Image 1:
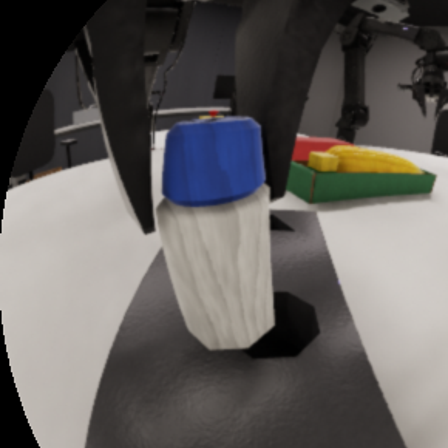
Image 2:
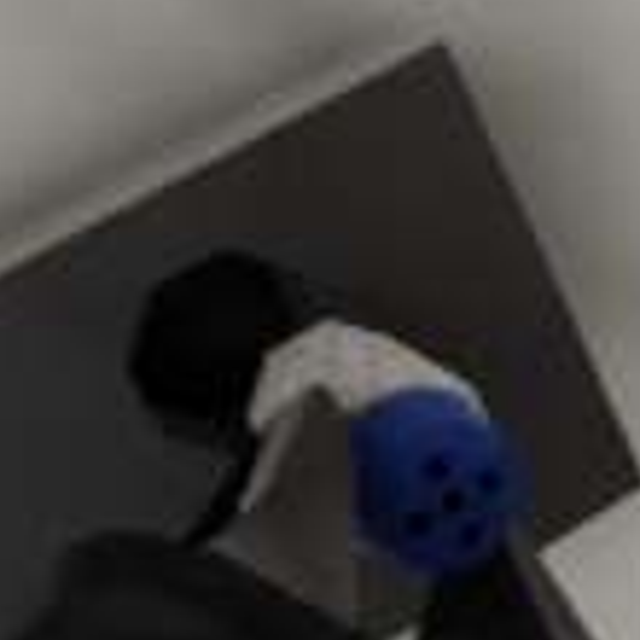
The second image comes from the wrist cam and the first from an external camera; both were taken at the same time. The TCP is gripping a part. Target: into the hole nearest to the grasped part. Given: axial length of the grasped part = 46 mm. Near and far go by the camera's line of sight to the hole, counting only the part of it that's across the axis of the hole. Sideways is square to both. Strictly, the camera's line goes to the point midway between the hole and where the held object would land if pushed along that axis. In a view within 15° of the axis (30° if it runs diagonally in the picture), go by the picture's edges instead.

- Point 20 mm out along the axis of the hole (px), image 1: [270, 263]
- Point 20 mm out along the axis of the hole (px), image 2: [263, 381]
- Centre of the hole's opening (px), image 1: [271, 320]
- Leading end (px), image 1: [232, 319]
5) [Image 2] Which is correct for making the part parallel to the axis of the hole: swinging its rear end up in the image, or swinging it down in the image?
Up
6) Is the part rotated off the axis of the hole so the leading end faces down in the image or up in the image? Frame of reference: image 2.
Up
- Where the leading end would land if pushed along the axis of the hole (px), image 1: [236, 341]
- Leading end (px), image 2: [329, 402]
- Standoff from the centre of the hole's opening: 0.009 m
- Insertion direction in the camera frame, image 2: [-0.27, -0.09, 0.96]
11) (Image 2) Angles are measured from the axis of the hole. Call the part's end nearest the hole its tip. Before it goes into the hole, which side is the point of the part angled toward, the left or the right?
It's angled toward the left.
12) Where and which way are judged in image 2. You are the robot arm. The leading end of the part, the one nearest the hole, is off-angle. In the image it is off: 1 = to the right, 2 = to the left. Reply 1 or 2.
2
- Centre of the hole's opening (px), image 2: [232, 355]
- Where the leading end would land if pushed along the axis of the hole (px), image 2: [313, 390]
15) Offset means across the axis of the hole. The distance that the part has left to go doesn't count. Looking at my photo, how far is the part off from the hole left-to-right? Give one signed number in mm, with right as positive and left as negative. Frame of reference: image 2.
+12 mm
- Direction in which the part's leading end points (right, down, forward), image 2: [-0.31, -0.13, 0.94]
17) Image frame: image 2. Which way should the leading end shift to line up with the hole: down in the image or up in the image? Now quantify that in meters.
Up, 0.006 m
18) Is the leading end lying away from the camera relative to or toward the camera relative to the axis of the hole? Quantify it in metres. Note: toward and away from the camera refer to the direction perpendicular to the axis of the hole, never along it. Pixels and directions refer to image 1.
Toward, 0.007 m
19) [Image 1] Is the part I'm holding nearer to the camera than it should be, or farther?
It's nearer than it should be.
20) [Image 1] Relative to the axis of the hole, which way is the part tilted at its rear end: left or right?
Left
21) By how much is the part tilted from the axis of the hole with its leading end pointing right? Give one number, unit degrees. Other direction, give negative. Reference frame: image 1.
3
